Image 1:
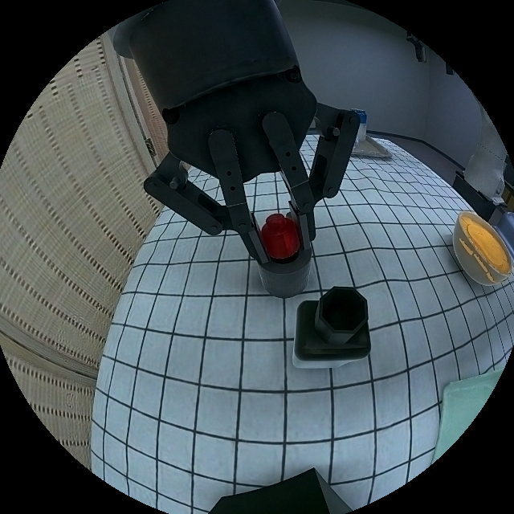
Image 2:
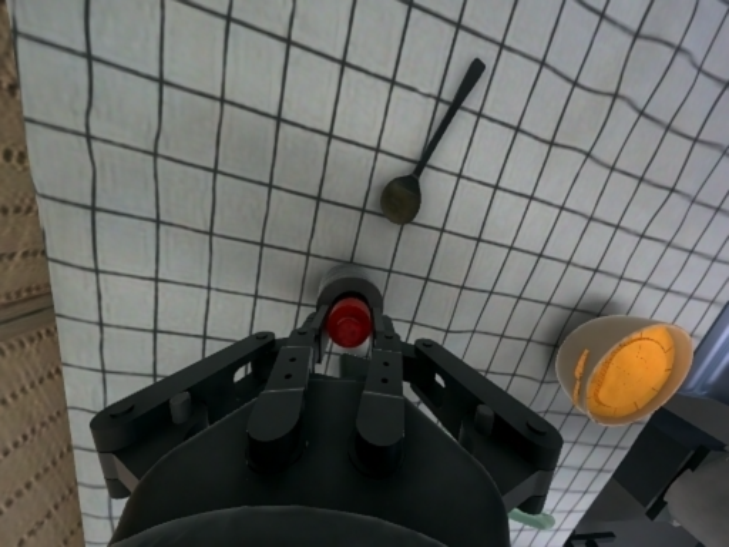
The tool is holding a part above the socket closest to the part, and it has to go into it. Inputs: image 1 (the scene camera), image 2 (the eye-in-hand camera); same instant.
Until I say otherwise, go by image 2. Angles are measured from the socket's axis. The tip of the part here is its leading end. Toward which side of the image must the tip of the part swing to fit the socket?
Left
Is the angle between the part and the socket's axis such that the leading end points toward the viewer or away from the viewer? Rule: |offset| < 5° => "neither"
away
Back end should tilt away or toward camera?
away
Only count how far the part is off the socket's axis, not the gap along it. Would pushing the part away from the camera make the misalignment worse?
Yes
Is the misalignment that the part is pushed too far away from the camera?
Yes
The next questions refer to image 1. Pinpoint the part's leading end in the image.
[283, 247]
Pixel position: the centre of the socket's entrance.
[283, 251]
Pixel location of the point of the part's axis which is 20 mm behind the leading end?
[277, 228]
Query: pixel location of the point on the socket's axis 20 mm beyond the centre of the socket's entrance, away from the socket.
[282, 234]
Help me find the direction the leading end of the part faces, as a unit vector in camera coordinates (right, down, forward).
[0.31, 0.72, 0.62]
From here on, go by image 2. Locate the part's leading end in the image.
[350, 317]
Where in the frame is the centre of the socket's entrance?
[350, 309]
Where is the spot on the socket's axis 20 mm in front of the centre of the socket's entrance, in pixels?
[352, 322]
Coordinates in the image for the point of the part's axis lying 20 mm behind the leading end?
[348, 326]
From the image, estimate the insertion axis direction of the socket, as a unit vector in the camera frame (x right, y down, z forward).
[-0.14, -0.27, 0.95]
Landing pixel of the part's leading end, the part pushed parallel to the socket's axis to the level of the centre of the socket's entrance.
[350, 312]
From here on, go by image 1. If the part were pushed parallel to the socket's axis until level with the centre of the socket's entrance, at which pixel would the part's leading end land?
[284, 253]
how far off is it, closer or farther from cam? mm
closer, 3 mm
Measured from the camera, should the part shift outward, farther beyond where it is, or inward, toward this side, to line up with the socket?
Outward
